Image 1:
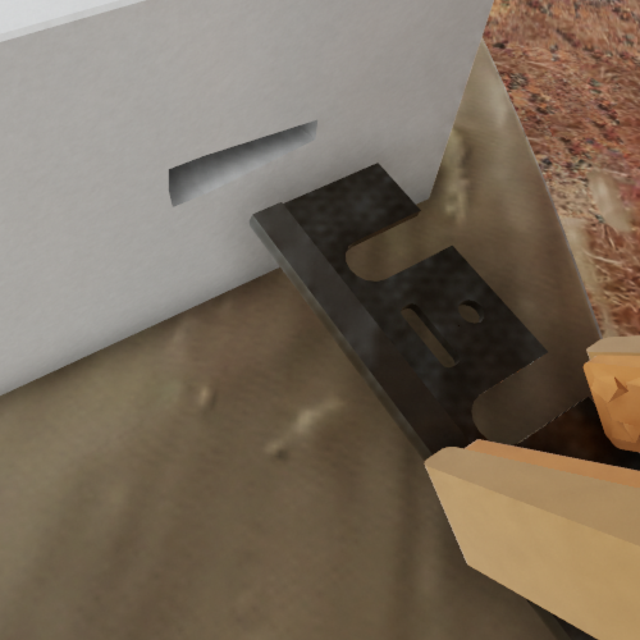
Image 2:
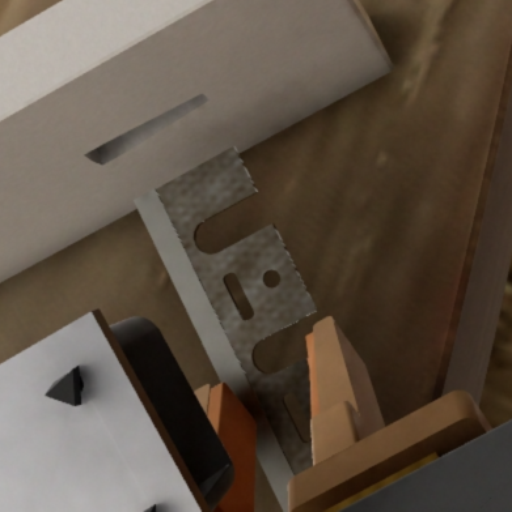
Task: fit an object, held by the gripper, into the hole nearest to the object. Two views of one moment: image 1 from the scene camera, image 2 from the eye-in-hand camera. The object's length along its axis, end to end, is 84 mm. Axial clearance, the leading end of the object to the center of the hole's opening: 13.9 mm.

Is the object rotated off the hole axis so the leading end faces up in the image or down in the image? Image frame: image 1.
up

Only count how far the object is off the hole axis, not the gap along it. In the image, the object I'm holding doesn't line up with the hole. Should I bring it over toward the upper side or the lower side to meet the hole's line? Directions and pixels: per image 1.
lower

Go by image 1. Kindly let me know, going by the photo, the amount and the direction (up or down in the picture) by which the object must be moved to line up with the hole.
Down, 3.4 mm

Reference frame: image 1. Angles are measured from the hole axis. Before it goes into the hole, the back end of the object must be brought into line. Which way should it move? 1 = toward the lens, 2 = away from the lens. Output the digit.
1

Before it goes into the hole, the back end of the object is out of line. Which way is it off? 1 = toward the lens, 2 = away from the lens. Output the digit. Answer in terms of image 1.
2

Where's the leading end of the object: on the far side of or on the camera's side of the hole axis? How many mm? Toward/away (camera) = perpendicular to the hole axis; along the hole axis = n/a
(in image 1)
far side, 2.2 mm

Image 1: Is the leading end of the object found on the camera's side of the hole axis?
no
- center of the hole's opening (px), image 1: (245, 159)
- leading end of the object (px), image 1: (314, 192)
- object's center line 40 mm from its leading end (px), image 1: (488, 404)
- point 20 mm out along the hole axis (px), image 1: (317, 225)
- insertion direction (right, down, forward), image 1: [-0.49, -0.67, 0.56]
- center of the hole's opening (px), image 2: (148, 129)
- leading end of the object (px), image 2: (184, 173)
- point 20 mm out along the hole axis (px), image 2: (178, 207)
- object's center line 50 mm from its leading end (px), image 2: (290, 388)
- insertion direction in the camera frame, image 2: [-0.39, -0.85, 0.35]
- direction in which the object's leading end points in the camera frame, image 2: [-0.46, -0.88, 0.13]
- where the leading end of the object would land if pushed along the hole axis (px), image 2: (163, 120)
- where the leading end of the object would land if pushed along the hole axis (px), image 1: (265, 149)

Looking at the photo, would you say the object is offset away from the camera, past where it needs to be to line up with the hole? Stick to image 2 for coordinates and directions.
No
